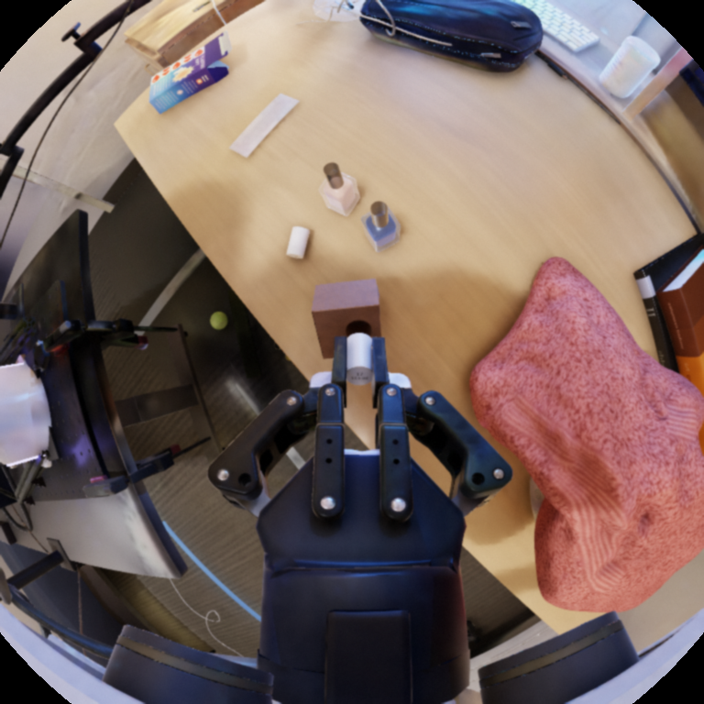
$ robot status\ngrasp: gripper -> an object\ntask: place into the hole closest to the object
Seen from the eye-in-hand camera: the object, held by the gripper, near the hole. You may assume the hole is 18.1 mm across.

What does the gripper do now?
Move the object 6.0 mm away from the viewer. Then slide it straight in.
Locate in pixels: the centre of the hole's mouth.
x=358, y=330
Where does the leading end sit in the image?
x=359, y=343
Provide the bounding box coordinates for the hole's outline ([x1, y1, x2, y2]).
[345, 320, 371, 340]
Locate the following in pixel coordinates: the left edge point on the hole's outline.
x=345, y=331
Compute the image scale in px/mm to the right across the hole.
1.5
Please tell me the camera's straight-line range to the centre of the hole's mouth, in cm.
21.2 cm
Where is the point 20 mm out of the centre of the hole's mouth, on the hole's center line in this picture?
x=359, y=350
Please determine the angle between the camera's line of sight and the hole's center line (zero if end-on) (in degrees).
40°
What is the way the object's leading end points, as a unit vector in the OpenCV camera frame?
[0.01, -0.70, 0.71]
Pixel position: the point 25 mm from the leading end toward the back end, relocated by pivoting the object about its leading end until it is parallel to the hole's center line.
x=360, y=372
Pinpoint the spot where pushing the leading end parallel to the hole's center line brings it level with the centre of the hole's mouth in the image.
x=358, y=323
